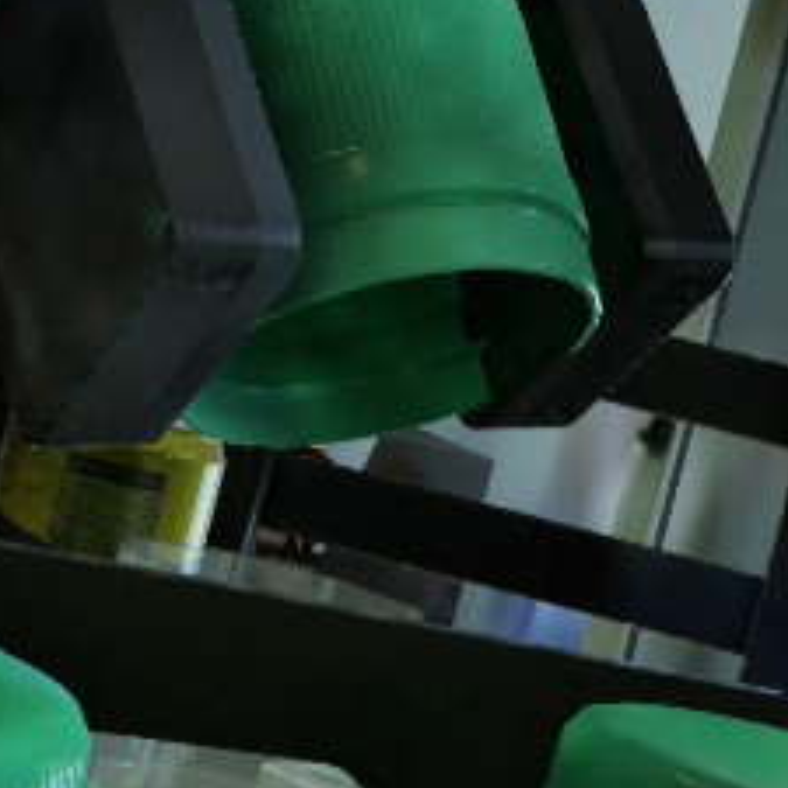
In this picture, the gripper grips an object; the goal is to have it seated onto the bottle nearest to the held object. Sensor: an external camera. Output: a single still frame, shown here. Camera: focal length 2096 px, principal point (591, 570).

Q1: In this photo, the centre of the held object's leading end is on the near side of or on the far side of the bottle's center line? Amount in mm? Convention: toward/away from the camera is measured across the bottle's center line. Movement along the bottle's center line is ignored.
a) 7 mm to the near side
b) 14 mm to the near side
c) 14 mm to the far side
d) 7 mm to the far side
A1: b
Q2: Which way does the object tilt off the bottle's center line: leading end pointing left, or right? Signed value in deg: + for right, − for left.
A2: 27
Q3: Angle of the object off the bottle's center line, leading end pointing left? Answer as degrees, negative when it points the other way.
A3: -27
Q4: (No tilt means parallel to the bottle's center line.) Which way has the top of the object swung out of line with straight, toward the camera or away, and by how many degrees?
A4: Away from the camera, 24°
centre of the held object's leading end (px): (389, 363)
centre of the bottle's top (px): (276, 580)
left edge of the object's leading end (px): (169, 402)
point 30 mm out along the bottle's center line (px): (395, 125)
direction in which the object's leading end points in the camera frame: [0.26, 0.94, -0.23]
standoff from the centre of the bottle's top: 15 mm
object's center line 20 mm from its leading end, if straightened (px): (480, 21)
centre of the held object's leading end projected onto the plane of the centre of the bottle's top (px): (321, 622)
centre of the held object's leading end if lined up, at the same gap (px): (337, 347)
